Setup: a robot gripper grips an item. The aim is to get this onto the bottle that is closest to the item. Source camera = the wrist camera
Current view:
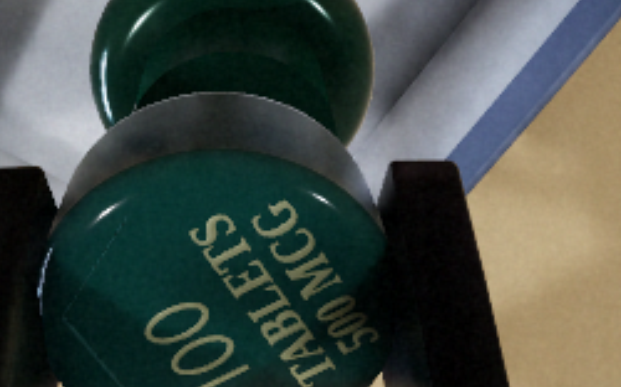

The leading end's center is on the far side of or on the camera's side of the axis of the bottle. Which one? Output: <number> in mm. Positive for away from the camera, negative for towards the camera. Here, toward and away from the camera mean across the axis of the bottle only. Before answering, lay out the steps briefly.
Leading end at [218, 233], bottle at [232, 149]
Gap along the axis ≈ 19.0 mm
Pushed straight on, it lands at [220, 159]
Its miss has a component of 11.0 px away from the camera
Scale that way ≈ 5.92 px/mm
Offset = 11.0 / 5.92 = 1.9 mm
Final answer: 1.9
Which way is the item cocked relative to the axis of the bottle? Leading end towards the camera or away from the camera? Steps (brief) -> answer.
Leading end at [218, 233]
10 mm back along its center line: [218, 280]
If it were straight, that would be at [217, 283]
The difference has a component of 2.3 px towards the camera
At about 7.03 px/mm, that's 2.3 / 7.03 = 0.3 mm
Its back end leans asin(0.3 / 10) = 2° that way, so its leading end points away from the camera
Final answer: Away
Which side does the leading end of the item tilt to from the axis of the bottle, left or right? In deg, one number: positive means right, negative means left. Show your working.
Leading end at [218, 233]
10 mm back along its center line: [218, 280]
If it were straight, that would be at [217, 283]
The difference has a component of 1.0 px right
At about 8.69 px/mm, that's 1.0 / 8.69 = 0.1 mm
Its back end leans asin(0.1 / 10) = 1° that way, so its leading end points left
Final answer: -1
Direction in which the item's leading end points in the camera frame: [-0.02, -0.39, 0.92]
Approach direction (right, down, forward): [-0.01, -0.42, 0.91]
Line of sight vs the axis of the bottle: 28°
